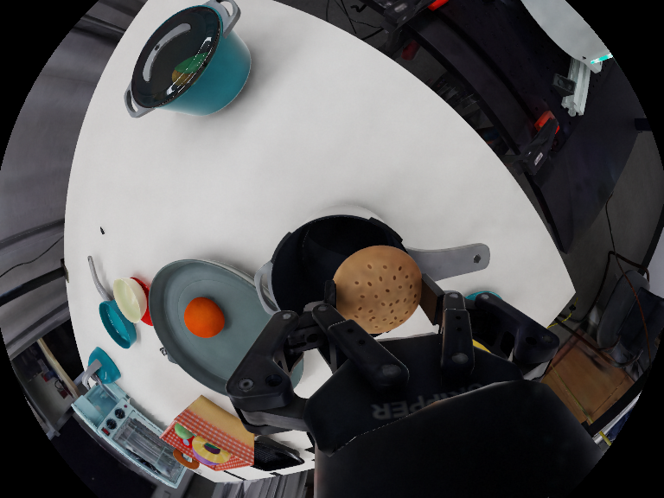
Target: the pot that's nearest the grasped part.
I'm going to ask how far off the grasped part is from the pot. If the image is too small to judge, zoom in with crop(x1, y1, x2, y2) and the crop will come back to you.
crop(230, 100, 540, 410)
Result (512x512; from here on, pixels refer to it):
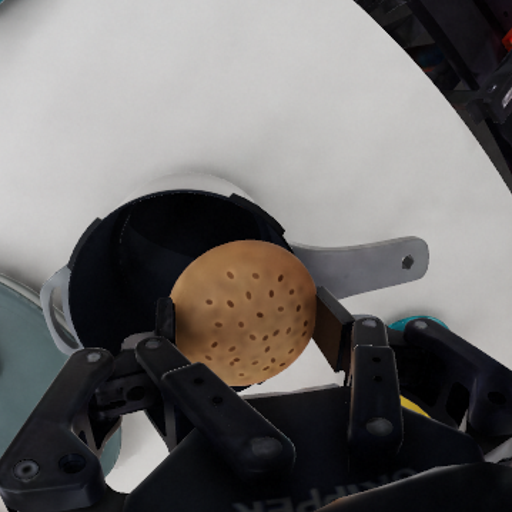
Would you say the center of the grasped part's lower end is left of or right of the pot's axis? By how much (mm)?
26.1 mm right
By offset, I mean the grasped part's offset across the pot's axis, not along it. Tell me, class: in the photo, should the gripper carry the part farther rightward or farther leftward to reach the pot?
It should carry it farther leftward.
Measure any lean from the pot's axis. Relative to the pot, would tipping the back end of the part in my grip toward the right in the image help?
No
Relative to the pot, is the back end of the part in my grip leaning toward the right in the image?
Yes
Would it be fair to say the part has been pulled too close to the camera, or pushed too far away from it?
pulled
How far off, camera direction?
2.5 mm too close to the camera.
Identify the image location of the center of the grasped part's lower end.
[242, 313]
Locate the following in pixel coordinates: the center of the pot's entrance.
[184, 310]
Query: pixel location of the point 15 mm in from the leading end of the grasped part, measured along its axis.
[247, 329]
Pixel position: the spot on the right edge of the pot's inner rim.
[301, 304]
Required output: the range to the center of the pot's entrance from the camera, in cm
18.2 cm
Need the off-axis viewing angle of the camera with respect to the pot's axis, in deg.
28
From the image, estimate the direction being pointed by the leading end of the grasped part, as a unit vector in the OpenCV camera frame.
[0.02, -0.30, 0.95]
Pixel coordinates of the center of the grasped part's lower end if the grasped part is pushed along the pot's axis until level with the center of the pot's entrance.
[240, 303]
